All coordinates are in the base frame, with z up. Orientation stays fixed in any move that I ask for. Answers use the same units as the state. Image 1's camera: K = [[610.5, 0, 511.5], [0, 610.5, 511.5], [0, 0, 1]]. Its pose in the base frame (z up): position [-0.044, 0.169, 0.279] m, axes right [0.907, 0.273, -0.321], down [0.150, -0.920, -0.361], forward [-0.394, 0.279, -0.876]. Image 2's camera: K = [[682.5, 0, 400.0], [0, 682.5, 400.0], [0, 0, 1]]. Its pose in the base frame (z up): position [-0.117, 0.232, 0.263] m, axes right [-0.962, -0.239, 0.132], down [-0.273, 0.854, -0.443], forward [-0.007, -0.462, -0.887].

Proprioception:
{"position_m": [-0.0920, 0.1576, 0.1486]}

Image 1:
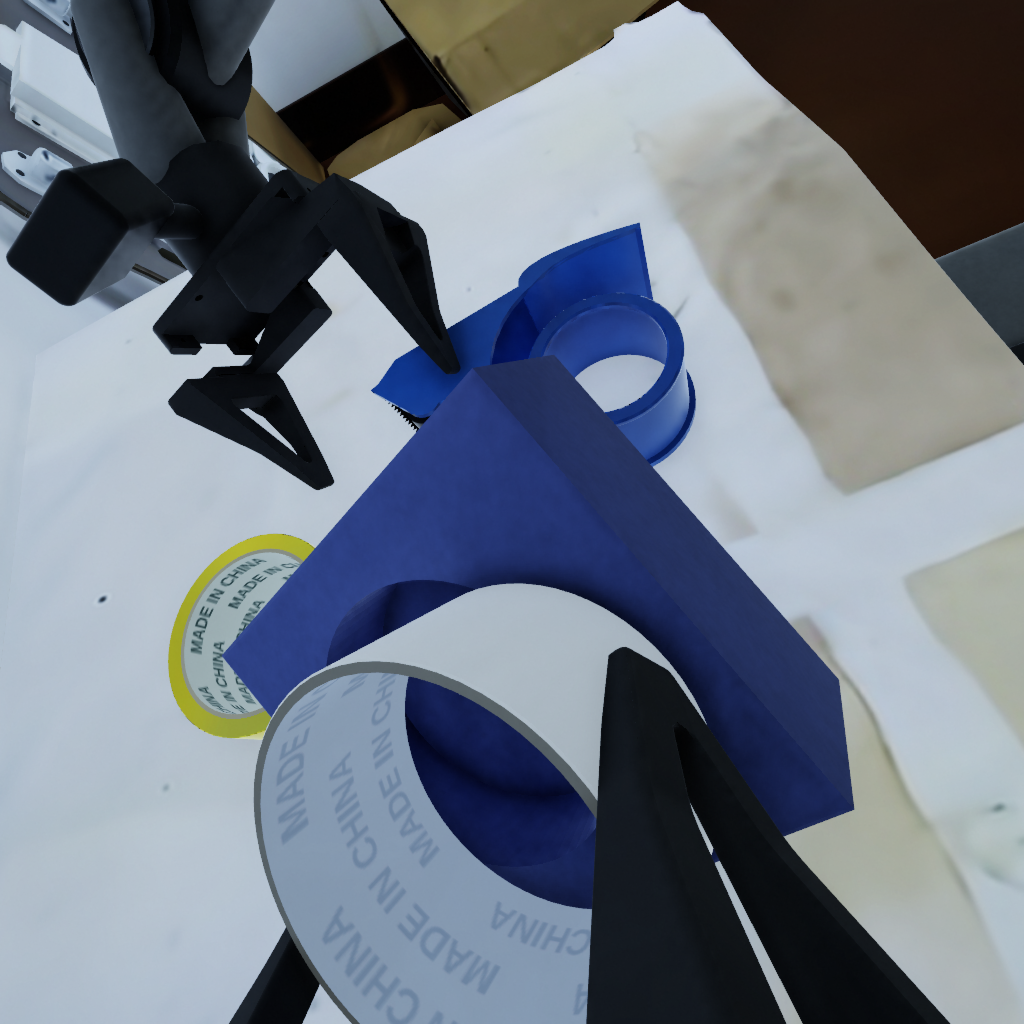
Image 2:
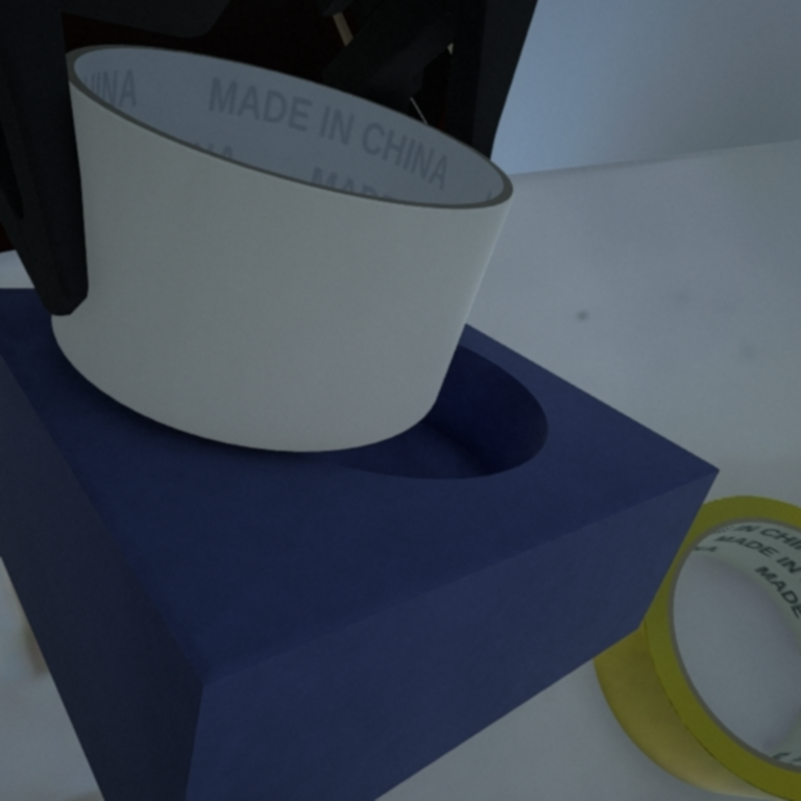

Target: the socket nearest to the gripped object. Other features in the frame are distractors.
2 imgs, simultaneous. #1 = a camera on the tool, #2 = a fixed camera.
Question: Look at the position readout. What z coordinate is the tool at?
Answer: 0.1486

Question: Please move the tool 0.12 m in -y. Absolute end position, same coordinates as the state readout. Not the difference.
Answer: [-0.0920, 0.0376, 0.1486]

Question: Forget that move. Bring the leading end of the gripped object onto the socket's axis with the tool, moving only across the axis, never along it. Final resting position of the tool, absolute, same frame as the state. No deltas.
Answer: [-0.1171, 0.1526, 0.1453]
